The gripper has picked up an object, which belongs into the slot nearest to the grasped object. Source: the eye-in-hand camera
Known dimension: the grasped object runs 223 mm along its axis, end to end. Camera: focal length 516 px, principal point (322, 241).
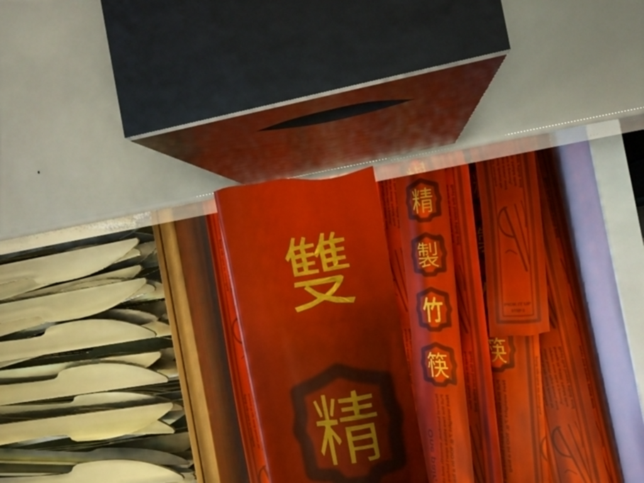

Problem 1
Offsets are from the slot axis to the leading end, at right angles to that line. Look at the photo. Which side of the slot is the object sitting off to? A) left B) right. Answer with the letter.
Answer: A
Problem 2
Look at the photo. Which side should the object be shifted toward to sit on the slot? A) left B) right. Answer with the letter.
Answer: B
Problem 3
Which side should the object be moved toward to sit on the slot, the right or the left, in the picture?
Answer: right
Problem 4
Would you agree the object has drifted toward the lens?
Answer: Yes
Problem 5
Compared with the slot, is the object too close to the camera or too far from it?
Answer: Too close
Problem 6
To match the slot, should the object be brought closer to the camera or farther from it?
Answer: Farther
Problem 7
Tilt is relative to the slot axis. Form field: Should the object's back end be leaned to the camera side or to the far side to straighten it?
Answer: The back end should be leaned 4° to the camera side.
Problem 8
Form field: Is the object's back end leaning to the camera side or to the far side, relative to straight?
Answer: The back end leans 4° to the far side.
